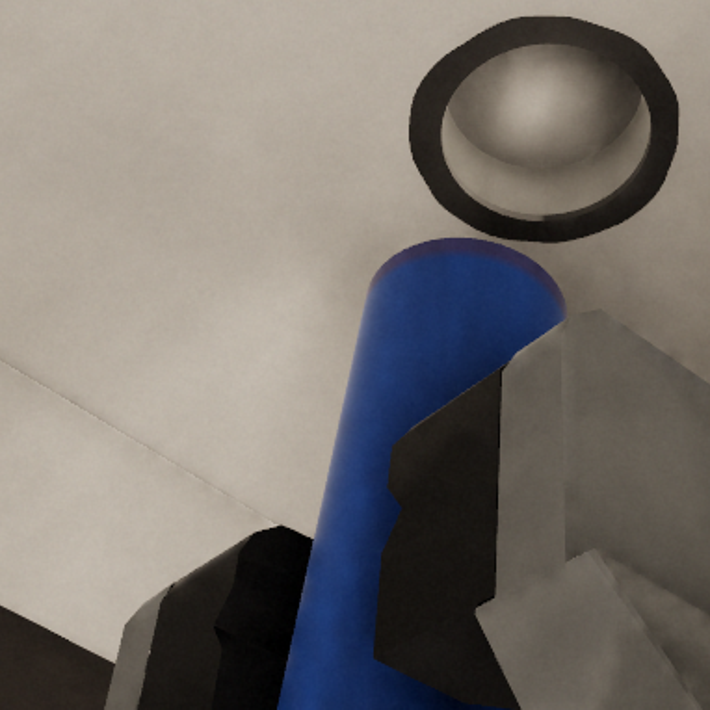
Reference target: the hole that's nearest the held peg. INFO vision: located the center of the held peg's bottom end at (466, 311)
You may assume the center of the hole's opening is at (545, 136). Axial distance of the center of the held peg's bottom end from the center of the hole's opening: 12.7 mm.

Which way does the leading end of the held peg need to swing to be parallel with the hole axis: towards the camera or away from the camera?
Away
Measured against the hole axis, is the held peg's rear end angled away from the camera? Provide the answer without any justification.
Yes
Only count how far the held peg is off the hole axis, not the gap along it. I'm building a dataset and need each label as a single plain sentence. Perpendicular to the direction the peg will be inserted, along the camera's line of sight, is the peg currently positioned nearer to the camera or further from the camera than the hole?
It is positioned further from the camera.
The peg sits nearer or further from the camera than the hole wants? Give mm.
Further, 8.1 mm.
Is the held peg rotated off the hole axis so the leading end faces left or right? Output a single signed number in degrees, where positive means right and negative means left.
4.1
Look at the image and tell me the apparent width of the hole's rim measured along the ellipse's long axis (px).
210
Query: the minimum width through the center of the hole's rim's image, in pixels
176
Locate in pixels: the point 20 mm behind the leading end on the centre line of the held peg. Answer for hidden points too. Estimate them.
(438, 508)
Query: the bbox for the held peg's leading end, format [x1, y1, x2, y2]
[366, 233, 568, 381]
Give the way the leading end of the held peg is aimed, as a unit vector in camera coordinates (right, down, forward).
[0.14, -0.69, 0.71]
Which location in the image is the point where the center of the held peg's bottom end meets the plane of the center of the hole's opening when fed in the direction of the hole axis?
(469, 217)
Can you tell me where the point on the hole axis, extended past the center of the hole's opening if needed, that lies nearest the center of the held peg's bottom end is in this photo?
(548, 229)
